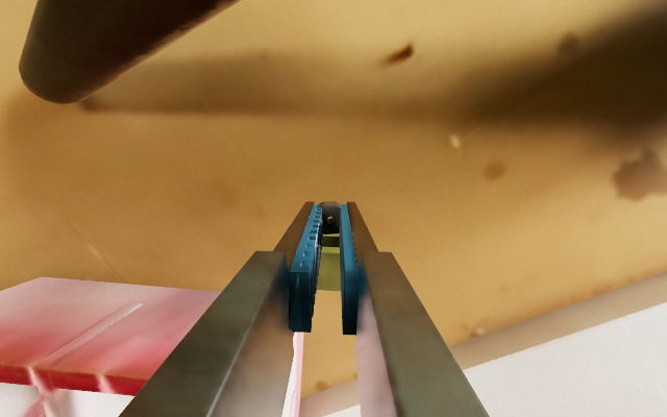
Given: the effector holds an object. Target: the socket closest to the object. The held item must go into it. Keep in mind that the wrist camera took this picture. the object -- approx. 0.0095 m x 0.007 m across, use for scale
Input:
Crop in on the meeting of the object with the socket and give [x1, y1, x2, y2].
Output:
[250, 170, 360, 280]
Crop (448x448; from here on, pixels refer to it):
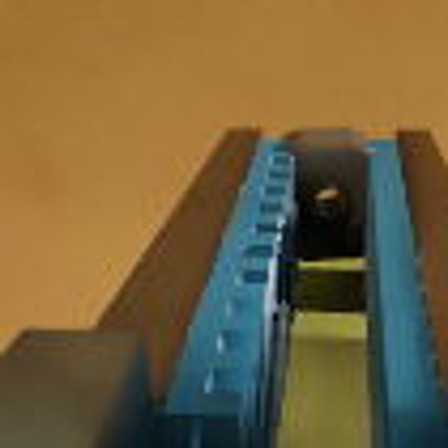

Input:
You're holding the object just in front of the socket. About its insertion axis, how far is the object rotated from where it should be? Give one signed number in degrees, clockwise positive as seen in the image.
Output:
-10°

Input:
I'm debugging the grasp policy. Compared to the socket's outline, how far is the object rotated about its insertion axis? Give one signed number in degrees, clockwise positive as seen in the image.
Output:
-10°

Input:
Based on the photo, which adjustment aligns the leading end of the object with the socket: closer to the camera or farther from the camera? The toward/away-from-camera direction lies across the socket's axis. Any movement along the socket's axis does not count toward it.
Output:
Farther

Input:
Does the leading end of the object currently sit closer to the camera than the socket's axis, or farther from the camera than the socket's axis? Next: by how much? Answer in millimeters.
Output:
7 mm closer

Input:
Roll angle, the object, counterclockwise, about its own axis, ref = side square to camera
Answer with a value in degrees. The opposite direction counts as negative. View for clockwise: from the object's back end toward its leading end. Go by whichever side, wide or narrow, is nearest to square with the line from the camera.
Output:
7

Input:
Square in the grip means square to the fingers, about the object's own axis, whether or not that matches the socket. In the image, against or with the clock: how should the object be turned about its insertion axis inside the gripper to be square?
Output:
with the clock

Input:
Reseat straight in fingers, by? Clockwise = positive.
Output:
+8°

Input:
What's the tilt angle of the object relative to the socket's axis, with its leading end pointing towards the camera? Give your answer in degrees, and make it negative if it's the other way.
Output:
13

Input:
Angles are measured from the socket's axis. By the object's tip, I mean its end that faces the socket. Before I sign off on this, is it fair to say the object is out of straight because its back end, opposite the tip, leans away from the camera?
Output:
Yes

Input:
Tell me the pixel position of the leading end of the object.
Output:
(327, 247)

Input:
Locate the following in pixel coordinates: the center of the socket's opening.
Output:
(324, 289)

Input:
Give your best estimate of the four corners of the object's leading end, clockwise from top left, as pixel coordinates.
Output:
(282, 236), (365, 231), (376, 260), (287, 265)

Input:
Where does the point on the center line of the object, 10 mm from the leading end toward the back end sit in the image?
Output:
(327, 159)

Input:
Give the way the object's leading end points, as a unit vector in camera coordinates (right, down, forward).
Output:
[0.00, 0.94, 0.33]

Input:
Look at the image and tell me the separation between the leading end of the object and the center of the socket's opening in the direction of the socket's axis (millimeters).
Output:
12

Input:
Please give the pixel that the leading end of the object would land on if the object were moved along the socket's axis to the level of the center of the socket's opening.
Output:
(326, 328)
